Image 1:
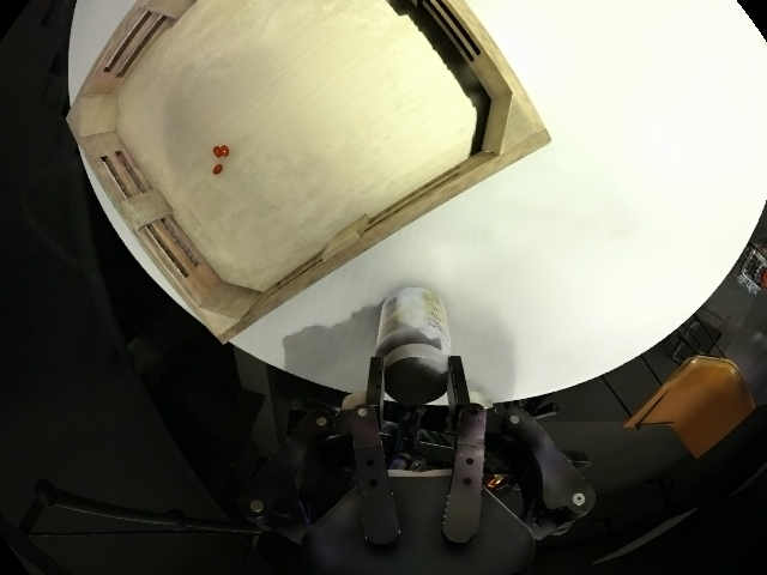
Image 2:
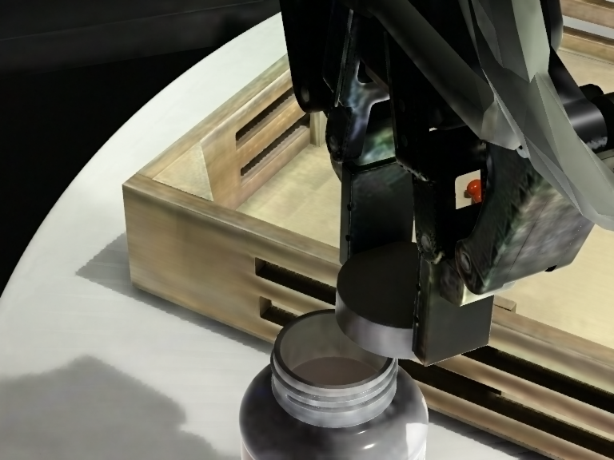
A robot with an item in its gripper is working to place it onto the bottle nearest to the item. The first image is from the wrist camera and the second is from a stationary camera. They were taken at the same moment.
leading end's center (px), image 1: (416, 369)
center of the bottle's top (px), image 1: (413, 388)
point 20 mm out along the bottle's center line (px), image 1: (413, 412)
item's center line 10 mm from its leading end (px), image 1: (416, 381)
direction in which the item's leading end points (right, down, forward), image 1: [0.06, -0.47, 0.88]
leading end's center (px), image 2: (404, 312)
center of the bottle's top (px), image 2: (334, 347)
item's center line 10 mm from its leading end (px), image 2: (405, 286)
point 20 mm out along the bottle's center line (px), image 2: (335, 293)
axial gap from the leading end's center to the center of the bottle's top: 5.3 mm
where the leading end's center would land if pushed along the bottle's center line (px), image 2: (403, 326)
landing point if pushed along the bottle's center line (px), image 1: (416, 363)
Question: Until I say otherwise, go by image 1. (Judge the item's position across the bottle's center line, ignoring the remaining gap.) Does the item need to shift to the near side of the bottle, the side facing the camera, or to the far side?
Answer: far
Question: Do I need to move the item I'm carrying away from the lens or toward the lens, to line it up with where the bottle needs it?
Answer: I need to move it away from the lens.
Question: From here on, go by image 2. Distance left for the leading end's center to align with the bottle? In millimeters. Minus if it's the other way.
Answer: 19.7
